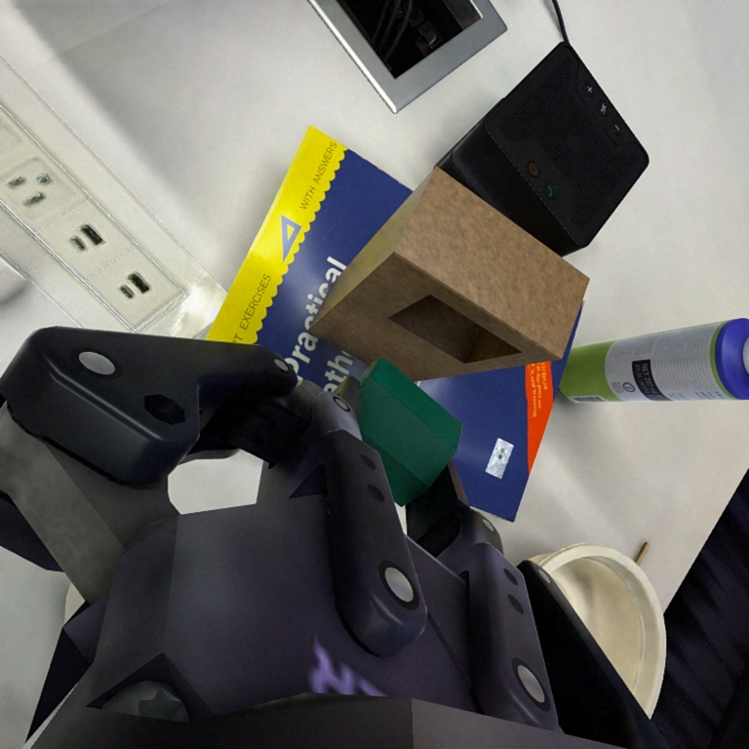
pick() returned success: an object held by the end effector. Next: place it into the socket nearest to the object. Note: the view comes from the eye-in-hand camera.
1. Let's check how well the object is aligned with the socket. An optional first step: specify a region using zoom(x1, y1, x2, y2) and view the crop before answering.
zoom(310, 160, 620, 470)
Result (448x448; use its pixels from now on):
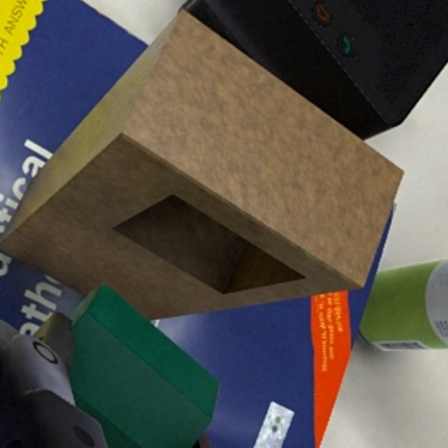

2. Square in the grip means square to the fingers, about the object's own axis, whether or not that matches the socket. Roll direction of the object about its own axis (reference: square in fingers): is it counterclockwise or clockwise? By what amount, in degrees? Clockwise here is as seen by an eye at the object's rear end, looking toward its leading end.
counterclockwise, 3 deg

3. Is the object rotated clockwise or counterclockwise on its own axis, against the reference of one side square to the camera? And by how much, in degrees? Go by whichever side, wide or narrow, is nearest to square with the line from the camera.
clockwise, 11 deg

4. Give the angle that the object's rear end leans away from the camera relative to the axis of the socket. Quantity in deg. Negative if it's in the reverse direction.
0

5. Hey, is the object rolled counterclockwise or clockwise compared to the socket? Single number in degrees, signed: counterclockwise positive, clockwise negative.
8

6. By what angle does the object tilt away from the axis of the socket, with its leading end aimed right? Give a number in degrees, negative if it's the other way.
14

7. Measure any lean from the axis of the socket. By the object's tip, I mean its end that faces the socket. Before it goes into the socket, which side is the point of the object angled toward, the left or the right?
It's angled toward the right.

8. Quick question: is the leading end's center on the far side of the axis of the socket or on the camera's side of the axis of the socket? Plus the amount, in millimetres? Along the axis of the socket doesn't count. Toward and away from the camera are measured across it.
far side, 1 mm

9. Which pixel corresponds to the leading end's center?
x=154, y=334

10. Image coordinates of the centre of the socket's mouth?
x=201, y=251

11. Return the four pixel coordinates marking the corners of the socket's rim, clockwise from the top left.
x=111, y=228, x=173, y=193, x=307, y=278, x=223, y=294

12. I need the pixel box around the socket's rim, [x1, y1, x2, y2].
[111, 193, 307, 294]

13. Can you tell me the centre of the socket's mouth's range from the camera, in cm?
17.3 cm

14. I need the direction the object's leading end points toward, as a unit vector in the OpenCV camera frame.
[0.62, -0.76, 0.20]

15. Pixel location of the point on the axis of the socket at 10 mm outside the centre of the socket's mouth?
x=188, y=283

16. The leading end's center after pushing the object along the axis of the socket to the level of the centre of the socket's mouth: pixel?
x=192, y=248
